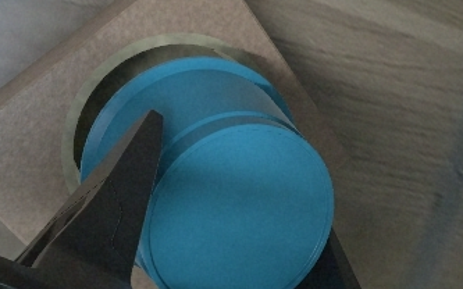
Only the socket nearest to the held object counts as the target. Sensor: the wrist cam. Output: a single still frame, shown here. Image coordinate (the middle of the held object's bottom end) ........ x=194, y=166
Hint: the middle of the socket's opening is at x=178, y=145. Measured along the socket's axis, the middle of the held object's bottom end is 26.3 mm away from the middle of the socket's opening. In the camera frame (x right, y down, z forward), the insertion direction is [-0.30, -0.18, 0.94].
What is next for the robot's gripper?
It's lined up and straight, so guide it straight in.
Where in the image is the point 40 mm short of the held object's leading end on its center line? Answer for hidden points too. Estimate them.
x=240, y=219
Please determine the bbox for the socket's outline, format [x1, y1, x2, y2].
[73, 43, 272, 241]
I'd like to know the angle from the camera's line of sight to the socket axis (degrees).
22.9°
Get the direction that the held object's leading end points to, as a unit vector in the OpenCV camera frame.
[-0.33, -0.19, 0.92]
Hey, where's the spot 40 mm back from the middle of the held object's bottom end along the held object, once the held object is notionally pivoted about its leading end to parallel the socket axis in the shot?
x=236, y=217
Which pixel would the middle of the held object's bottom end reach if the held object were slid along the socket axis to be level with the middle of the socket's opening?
x=176, y=143
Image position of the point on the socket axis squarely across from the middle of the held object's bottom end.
x=197, y=169
